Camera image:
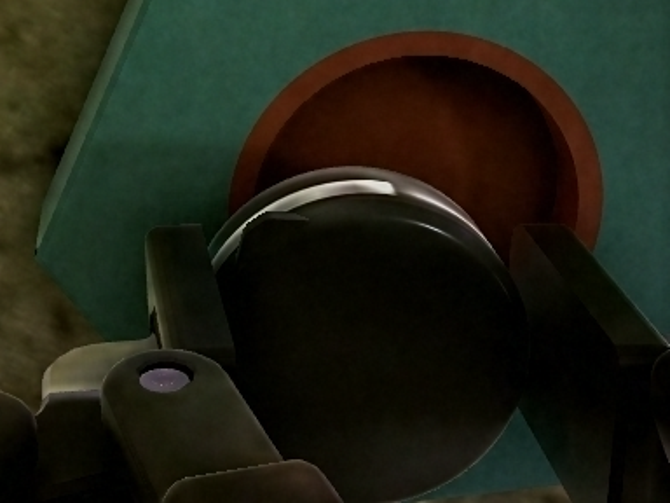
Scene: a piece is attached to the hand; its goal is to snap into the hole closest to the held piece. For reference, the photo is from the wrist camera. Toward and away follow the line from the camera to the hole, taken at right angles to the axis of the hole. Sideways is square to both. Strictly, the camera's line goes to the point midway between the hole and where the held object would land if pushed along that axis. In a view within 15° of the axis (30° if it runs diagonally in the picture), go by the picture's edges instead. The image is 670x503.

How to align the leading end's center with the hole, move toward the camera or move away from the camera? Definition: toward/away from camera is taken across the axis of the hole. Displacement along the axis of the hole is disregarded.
Toward
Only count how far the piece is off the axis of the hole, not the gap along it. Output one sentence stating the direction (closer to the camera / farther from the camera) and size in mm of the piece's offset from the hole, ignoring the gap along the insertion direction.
The piece is 6.0 mm farther from the camera.
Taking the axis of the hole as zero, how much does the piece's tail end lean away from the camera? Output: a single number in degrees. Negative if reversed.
-1
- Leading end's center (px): (344, 312)
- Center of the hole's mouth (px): (414, 212)
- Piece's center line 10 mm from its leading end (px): (358, 348)
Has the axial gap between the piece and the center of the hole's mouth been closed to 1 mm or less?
No
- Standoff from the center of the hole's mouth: 6.4 mm
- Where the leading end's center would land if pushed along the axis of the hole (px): (337, 291)
